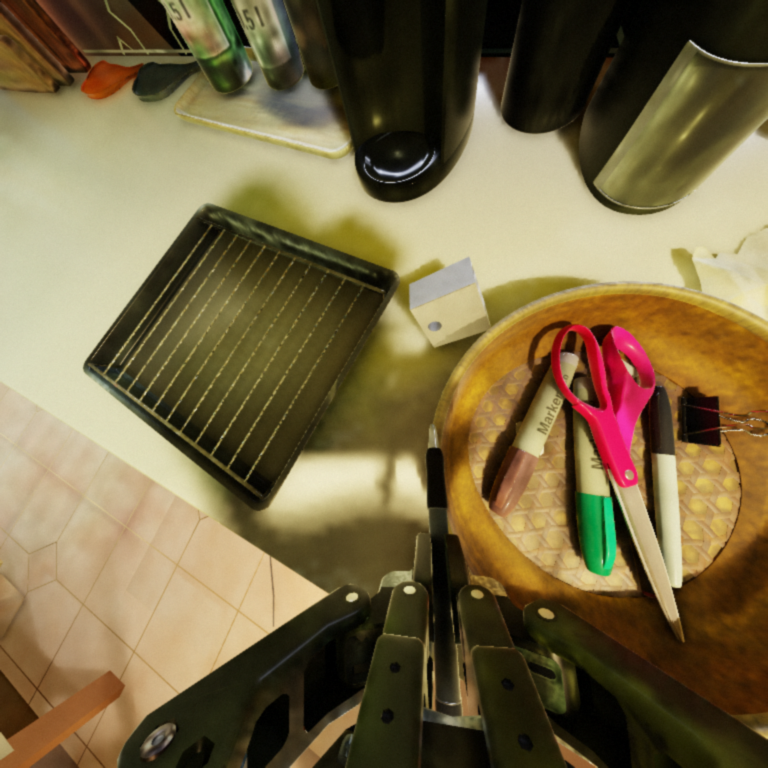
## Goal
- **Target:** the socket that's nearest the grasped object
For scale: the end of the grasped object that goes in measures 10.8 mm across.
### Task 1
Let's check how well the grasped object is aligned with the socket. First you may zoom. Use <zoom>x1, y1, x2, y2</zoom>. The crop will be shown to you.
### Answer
<zoom>320, 260, 580, 520</zoom>
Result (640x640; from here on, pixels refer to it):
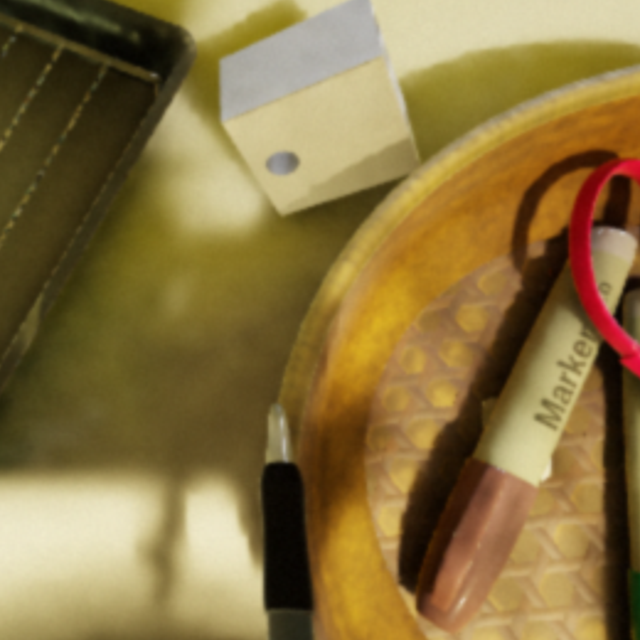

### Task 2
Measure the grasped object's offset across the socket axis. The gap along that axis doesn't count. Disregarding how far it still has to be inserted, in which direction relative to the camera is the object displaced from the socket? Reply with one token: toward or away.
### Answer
toward

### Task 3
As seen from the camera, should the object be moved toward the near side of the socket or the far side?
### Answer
far

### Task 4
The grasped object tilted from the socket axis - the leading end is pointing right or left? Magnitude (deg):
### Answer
0°

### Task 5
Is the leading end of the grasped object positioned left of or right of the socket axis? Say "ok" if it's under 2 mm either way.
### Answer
left

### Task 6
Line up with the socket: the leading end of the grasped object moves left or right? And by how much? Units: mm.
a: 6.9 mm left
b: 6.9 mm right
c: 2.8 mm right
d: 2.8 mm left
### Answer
b

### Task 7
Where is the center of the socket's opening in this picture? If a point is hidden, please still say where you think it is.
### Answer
(282, 163)

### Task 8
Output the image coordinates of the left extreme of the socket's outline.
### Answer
(265, 165)

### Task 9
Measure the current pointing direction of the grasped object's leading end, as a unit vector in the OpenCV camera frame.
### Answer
[0.04, -0.85, 0.53]

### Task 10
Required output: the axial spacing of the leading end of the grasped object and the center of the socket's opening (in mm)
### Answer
93.0 mm

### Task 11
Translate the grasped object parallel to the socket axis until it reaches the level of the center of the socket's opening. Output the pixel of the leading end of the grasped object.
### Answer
(260, 148)

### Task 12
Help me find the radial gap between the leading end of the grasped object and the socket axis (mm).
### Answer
10.7 mm
